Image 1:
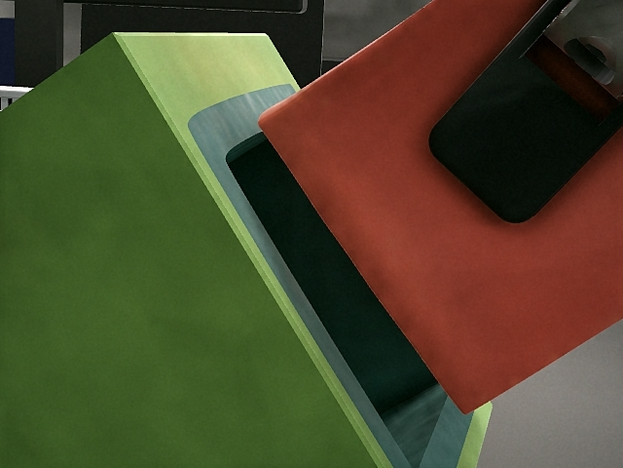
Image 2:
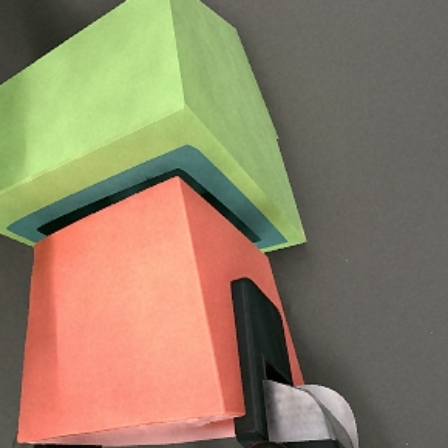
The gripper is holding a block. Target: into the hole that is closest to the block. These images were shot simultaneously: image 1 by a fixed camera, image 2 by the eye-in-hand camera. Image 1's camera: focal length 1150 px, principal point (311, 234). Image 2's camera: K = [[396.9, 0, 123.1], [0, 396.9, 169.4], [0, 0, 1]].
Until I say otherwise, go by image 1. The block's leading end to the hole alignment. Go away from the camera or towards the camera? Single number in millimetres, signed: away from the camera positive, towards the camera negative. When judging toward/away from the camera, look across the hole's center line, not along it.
-2

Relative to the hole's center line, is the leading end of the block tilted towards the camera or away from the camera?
Towards

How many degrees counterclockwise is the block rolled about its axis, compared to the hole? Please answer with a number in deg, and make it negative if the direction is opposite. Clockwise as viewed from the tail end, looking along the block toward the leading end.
1

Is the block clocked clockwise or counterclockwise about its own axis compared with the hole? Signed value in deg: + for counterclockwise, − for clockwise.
1

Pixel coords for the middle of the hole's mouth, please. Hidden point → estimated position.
(351, 272)

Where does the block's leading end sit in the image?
(377, 236)

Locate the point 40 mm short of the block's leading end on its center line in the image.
(550, 117)

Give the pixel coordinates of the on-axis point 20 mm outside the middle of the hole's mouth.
(438, 221)

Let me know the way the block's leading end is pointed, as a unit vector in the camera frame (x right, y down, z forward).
[-0.79, 0.56, 0.24]

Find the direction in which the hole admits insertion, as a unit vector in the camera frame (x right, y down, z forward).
[-0.82, 0.49, 0.29]

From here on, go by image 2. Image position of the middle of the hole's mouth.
(150, 234)

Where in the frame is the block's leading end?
(151, 249)

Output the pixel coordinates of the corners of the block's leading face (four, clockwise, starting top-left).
(23, 242), (178, 173), (269, 256), (135, 295)

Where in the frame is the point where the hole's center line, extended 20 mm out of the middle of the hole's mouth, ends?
(154, 287)

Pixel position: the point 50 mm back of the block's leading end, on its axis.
(162, 412)

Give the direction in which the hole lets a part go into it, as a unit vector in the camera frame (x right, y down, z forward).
[-0.02, -0.83, 0.55]

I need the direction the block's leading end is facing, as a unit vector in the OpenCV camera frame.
[-0.02, -0.79, 0.62]

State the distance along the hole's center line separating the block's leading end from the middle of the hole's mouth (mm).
8 mm

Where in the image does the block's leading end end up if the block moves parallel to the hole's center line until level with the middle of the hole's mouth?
(150, 229)

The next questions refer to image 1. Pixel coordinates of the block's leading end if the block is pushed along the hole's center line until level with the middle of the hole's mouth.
(344, 256)

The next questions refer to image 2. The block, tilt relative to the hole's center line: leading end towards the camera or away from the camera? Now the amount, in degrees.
Away, 5°

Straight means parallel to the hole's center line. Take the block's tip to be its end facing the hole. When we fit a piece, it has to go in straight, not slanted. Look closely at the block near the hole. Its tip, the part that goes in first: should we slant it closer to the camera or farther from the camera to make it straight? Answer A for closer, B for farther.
A
